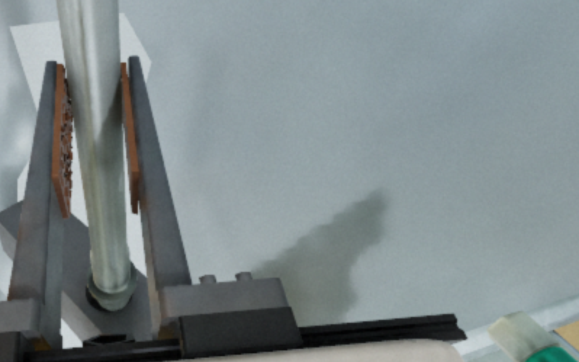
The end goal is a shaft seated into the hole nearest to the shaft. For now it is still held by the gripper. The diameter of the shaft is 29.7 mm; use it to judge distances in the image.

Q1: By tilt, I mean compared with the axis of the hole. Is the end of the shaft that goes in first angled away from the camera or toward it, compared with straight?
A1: away

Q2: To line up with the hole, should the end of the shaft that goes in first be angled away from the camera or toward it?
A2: toward

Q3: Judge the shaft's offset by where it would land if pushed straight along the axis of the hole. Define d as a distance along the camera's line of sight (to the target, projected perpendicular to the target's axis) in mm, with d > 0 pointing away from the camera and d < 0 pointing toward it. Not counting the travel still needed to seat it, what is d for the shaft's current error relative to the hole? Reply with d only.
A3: -5

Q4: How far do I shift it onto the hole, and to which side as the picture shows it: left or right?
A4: 2 mm to the left

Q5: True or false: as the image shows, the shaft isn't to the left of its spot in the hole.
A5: True

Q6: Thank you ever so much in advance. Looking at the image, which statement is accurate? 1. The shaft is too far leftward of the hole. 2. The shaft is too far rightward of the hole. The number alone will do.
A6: 2
